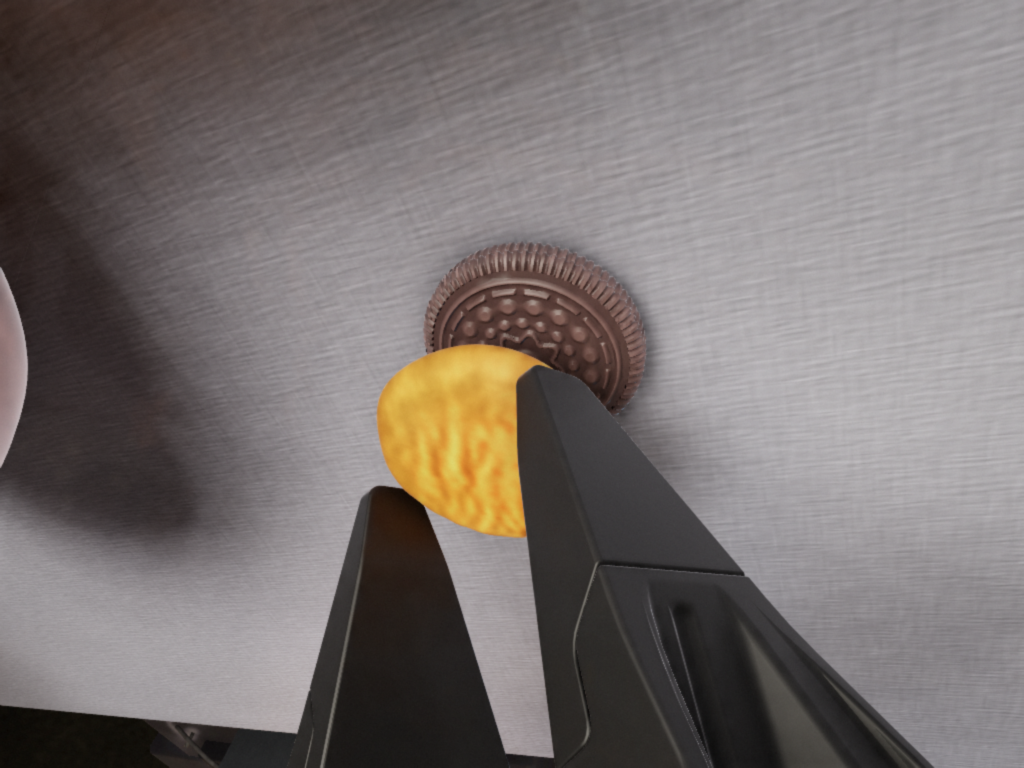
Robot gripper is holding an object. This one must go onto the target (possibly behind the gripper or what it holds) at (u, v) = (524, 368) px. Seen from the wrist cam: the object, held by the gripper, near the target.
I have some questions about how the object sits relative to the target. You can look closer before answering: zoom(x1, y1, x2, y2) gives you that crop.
zoom(310, 240, 680, 610)
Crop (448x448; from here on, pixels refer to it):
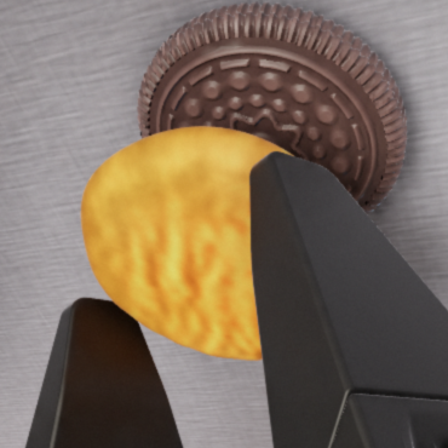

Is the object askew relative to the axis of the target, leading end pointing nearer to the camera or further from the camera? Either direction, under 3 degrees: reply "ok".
ok

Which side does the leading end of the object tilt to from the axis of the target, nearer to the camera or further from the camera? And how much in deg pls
0 degrees

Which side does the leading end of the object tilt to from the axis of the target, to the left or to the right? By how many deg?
1 degree right

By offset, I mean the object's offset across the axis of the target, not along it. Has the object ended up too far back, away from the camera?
Yes

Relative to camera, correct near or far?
Near
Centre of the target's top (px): (259, 155)
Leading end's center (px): (228, 241)
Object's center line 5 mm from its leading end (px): (219, 265)
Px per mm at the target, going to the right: 6.3
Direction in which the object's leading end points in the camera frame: [0.26, -0.62, 0.74]
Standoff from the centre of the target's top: 15 mm
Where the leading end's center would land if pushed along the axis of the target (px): (251, 177)
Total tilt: 1 degree
